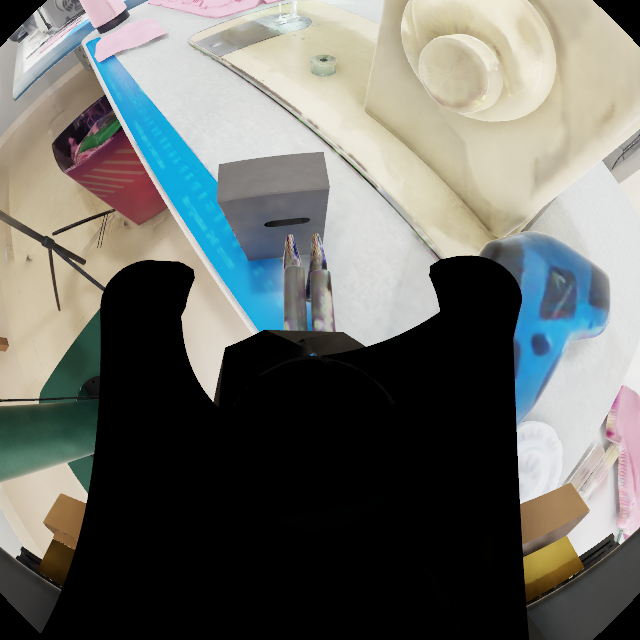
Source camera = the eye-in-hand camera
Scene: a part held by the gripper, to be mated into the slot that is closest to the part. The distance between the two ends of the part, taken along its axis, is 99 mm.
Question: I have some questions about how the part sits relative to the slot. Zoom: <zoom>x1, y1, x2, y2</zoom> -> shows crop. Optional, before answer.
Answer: <zoom>190, 170, 370, 350</zoom>
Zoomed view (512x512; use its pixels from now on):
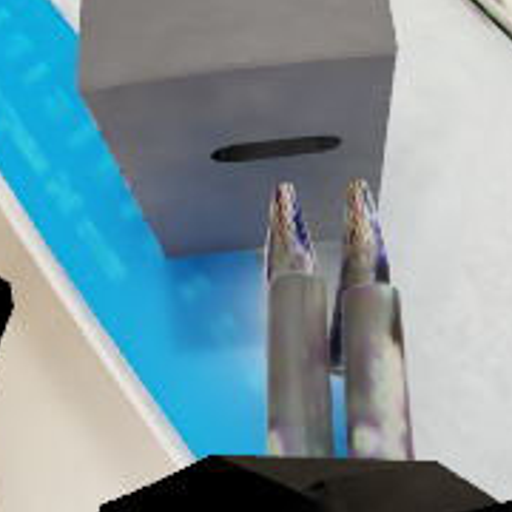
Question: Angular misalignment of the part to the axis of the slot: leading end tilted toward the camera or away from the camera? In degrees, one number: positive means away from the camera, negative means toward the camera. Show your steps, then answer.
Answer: If it were straight, the part would be seen about 63° from end-on
It's seen about 53° from end-on
Its back end leans 63 - 53 = 10° toward the camera, so its leading end points away from the camera
Answer: 10
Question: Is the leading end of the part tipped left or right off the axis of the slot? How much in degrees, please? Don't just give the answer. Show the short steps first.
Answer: Leading end at (320, 182)
30 mm back along its center line: (329, 385)
If it were straight, that would be at (345, 396)
The difference has a component of 15.6 px left
At about 8.14 px/mm, that's 15.6 / 8.14 = 1.9 mm
Its back end leans asin(1.9 / 30) = 4° that way, so its leading end points right
Answer: right, 4°
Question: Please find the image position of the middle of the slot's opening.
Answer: (276, 149)
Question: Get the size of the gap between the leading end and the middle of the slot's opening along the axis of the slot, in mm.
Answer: 6.0 mm
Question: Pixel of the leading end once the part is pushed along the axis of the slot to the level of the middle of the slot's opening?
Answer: (316, 144)
